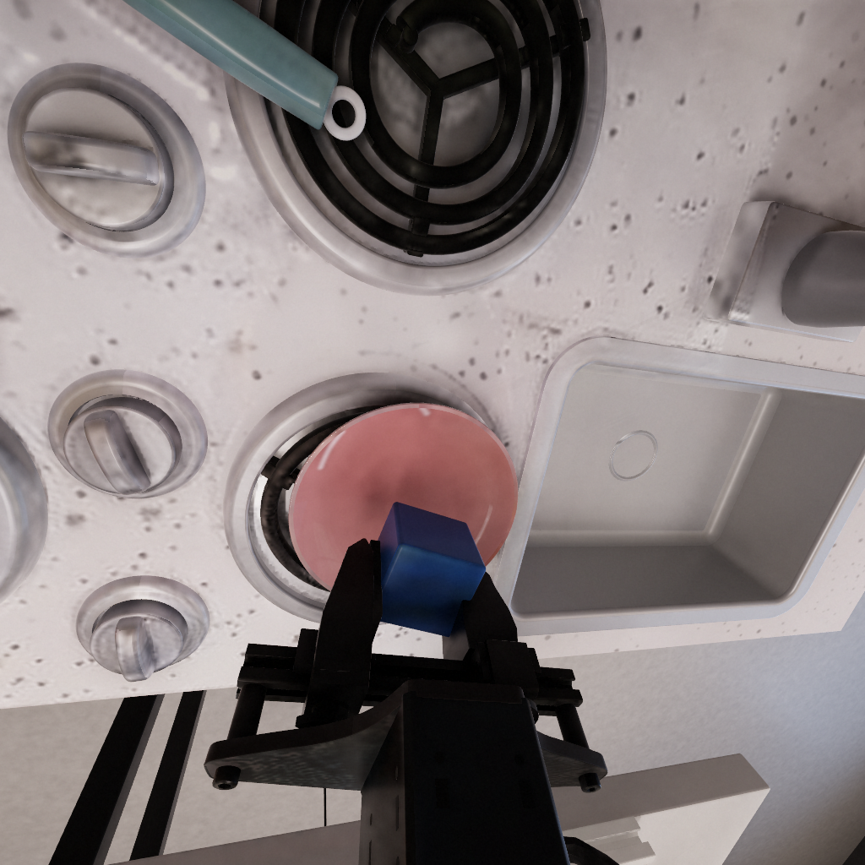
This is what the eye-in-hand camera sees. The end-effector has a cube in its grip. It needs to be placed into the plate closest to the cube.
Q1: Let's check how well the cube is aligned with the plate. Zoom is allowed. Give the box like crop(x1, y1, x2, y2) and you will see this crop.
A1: crop(170, 330, 560, 720)
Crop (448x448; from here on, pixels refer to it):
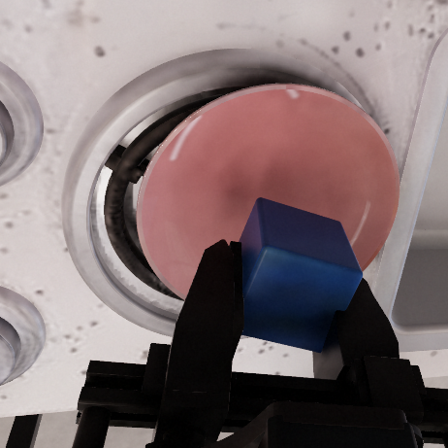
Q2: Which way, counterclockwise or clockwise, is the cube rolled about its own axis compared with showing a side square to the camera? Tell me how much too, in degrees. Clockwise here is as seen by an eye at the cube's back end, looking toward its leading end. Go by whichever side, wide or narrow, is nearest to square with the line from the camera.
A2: Clockwise, 32 degrees
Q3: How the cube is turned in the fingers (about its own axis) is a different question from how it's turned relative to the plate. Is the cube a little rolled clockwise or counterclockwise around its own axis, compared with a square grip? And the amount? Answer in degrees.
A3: Clockwise, 8 degrees
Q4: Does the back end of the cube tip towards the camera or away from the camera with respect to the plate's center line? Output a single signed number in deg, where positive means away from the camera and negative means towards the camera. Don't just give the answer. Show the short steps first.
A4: If it were straight, the cube would be seen about 38° from end-on
It's seen about 33° from end-on
Its back end leans 38 - 33 = 5° towards the camera, so its leading end points away from the camera
So: -5
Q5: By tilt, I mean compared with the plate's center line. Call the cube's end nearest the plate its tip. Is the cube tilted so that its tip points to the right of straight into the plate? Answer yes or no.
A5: yes
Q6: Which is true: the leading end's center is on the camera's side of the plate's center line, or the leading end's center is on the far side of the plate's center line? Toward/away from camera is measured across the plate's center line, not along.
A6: Far side
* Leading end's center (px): (284, 245)
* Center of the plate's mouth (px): (276, 212)
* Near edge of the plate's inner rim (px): (236, 99)
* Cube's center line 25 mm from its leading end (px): (293, 293)
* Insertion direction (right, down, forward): [-0.24, -0.36, 0.90]
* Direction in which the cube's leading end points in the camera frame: [-0.14, -0.31, 0.94]
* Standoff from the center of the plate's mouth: 19.1 mm
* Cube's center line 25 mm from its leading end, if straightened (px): (301, 296)
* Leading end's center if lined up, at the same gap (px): (287, 242)
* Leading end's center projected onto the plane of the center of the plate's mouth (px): (273, 214)
